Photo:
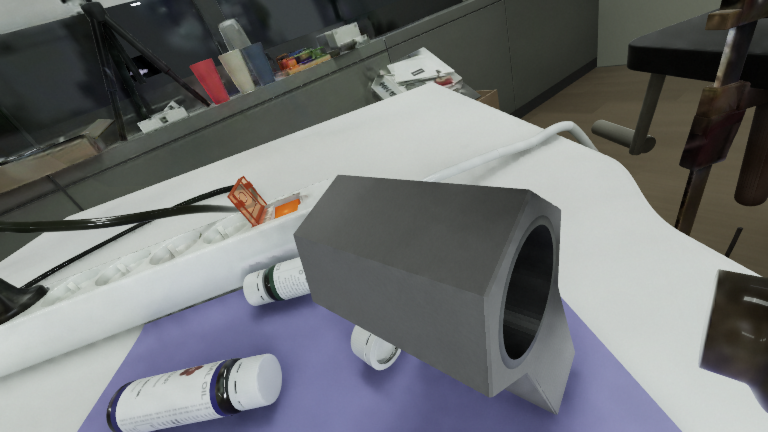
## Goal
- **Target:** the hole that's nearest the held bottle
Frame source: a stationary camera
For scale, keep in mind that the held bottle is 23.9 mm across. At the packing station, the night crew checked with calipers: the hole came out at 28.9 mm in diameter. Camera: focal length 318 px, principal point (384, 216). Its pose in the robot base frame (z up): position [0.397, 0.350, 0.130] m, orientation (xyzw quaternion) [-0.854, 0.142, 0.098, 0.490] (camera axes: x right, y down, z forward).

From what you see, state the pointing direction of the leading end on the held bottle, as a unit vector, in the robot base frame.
[-0.64, 0.77, -0.01]
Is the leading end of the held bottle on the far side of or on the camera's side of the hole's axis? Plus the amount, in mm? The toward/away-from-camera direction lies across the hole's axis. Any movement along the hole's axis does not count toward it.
1 mm to the far side
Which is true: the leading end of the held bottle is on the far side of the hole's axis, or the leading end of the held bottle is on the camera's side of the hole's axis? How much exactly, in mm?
1 mm to the far side
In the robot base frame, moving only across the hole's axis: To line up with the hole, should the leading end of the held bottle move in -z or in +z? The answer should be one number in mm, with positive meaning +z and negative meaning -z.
-2
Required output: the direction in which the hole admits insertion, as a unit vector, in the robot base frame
[-0.66, 0.75, 0.00]
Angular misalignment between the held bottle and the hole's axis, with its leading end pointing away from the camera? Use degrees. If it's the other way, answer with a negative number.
+2
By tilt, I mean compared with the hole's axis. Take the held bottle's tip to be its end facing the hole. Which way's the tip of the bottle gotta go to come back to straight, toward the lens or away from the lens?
Toward
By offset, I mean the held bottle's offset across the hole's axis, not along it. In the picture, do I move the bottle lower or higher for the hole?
Move it lower in the picture.
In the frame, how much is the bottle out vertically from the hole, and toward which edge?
4 mm, toward the top edge
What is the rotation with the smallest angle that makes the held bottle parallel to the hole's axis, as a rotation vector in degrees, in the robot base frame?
[0, 0, 2]
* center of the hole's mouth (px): (531, 291)
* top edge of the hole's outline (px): (546, 225)
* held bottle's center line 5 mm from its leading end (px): (755, 330)
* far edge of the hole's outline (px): (548, 294)
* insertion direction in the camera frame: [-0.73, -0.14, 0.67]
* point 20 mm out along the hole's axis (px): (653, 326)
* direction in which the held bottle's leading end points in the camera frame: [-0.71, -0.15, 0.69]
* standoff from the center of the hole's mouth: 26 mm
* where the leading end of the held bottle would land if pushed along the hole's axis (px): (536, 275)
